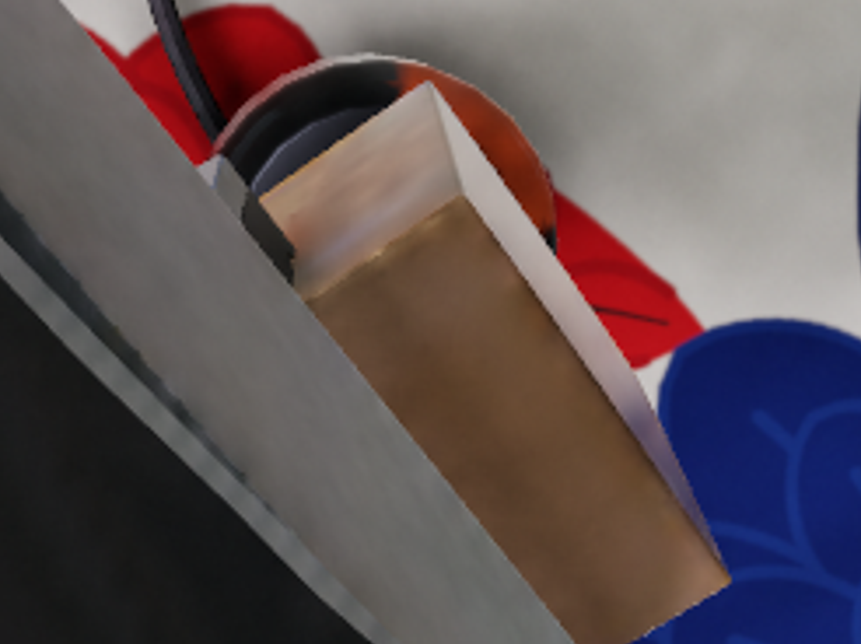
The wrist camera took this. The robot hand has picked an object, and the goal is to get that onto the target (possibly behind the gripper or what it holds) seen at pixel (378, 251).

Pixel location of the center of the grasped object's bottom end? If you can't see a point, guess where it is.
[380, 342]
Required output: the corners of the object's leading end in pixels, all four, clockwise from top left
[111, 303], [428, 77], [640, 380], [336, 569]
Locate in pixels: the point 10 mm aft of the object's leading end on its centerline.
[382, 370]
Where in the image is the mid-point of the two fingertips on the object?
[378, 444]
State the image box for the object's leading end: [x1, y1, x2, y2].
[111, 77, 640, 569]
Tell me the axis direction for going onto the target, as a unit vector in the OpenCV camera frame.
[-0.05, -0.24, 0.97]
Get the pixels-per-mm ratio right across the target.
6.1
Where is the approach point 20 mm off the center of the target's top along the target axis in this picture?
[395, 278]
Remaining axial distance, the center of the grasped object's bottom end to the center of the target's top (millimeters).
Can't tell exactly when looking along the axis: probably 3 to 25 mm. A side view would settle it.
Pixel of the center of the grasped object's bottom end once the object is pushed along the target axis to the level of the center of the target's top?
[368, 317]
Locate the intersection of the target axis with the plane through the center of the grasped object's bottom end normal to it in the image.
[391, 271]
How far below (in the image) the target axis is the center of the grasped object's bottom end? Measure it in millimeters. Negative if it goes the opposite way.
11.1
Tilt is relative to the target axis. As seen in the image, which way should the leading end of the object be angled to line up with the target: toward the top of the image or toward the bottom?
bottom
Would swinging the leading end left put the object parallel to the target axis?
yes
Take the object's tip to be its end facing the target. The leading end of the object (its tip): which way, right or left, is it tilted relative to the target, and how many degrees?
Right, 5.5°
